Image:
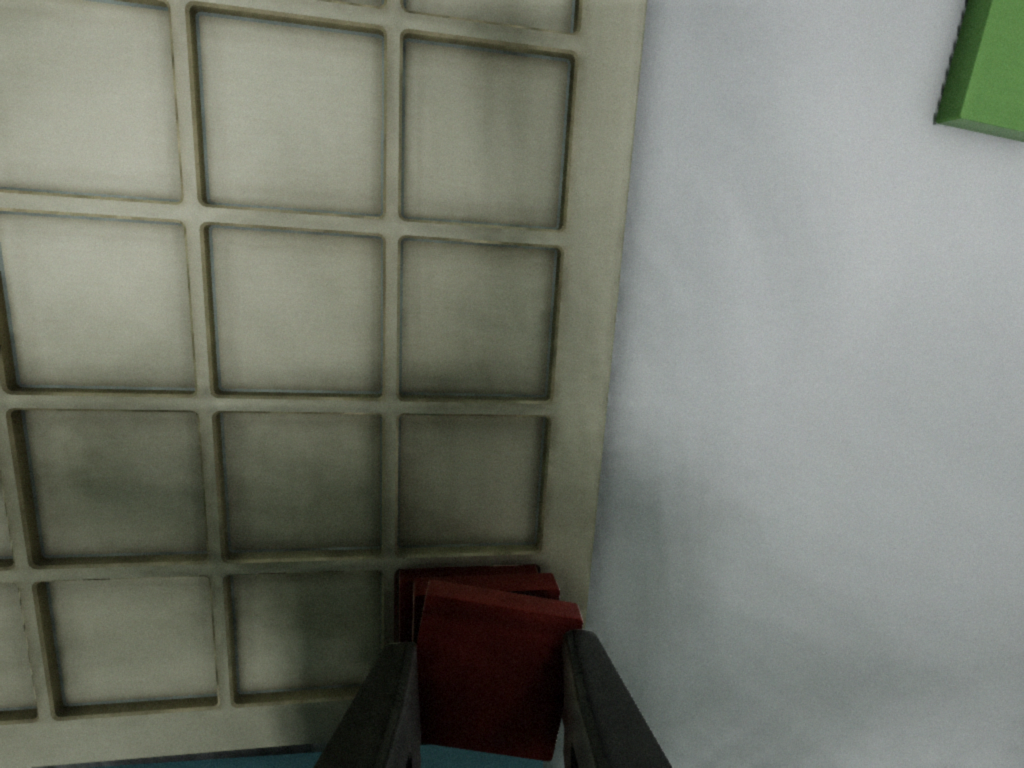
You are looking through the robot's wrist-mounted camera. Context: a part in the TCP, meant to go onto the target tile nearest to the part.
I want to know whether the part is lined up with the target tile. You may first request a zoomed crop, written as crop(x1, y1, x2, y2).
crop(340, 518, 590, 768)
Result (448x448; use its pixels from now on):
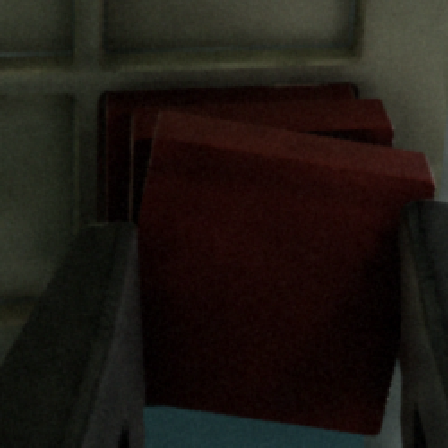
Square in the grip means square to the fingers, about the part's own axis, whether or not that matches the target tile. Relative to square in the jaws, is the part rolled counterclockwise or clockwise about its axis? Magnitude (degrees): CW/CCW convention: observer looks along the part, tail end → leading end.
clockwise, 12.1 degrees
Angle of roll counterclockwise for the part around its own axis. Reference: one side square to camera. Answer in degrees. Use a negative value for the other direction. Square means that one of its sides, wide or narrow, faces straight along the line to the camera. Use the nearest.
-11.5
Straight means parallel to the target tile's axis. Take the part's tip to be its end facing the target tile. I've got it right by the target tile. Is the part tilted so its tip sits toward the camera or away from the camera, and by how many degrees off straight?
Tip away from the camera, 7.3°
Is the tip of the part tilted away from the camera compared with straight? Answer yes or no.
yes
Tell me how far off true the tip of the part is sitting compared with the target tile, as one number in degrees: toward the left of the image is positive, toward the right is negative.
-6.4°
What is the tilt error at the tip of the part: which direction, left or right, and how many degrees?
Right, 6.4°
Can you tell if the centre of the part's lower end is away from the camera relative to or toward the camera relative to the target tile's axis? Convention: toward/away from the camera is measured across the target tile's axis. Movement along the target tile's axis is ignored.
toward
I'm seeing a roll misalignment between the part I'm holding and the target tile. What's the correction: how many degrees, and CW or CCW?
8.2° CCW
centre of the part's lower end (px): [269, 255]
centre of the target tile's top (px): [260, 247]
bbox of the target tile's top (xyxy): [125, 125, 397, 367]
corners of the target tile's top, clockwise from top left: [131, 137], [397, 125], [376, 346], [125, 367]
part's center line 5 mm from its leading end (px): [269, 289]
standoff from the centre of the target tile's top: 4.0 mm
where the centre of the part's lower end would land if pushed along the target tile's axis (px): [263, 226]
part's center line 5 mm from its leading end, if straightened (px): [277, 294]
